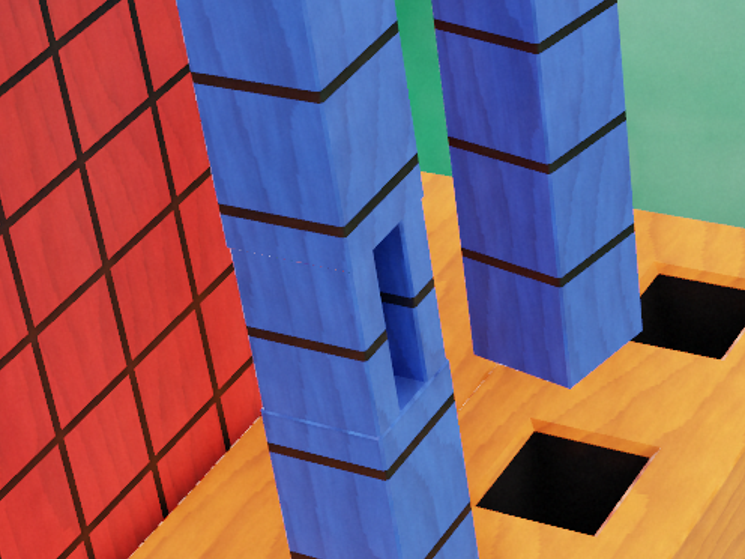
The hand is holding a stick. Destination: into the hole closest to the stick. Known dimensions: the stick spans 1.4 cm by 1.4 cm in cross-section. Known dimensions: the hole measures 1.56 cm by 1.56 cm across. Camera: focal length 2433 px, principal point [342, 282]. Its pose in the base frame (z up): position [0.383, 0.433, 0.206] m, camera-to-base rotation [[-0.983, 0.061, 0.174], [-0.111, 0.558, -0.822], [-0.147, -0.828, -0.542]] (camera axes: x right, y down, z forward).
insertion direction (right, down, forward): [0.15, 0.83, 0.54]
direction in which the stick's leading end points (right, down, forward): [0.13, 0.85, 0.51]
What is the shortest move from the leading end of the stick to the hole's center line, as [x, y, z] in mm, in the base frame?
[1.2, 1.7, 0.0]
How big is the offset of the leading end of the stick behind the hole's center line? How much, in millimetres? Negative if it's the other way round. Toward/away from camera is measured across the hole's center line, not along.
1.6
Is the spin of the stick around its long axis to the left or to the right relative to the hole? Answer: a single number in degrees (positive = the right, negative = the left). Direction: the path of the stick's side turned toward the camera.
-10
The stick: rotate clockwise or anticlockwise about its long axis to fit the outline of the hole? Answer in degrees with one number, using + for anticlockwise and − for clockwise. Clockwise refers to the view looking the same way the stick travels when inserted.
10
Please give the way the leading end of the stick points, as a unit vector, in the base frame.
[0.02, 0.04, -1.00]
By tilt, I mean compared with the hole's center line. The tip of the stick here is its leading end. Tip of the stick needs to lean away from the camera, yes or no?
Yes
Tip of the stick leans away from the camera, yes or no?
No
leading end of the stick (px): [558, 343]
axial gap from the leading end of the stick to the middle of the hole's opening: 17.7 mm
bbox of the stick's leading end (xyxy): [472, 299, 644, 391]
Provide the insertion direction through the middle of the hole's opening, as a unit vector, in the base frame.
[0.00, 0.00, -1.00]
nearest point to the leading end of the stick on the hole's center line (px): [547, 353]
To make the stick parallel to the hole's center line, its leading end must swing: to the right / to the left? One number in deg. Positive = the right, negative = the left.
1
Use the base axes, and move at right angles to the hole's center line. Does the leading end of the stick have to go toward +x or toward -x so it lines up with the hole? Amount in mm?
+x, 1.2 mm
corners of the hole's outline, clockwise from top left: [531, 421], [655, 449], [594, 533], [468, 501]
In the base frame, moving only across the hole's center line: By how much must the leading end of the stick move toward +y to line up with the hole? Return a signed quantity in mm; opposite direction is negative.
1.7
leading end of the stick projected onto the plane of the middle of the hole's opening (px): [572, 465]
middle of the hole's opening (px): [562, 475]
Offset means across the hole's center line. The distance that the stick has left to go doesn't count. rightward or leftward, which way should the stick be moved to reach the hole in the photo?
leftward
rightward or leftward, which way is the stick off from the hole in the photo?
rightward
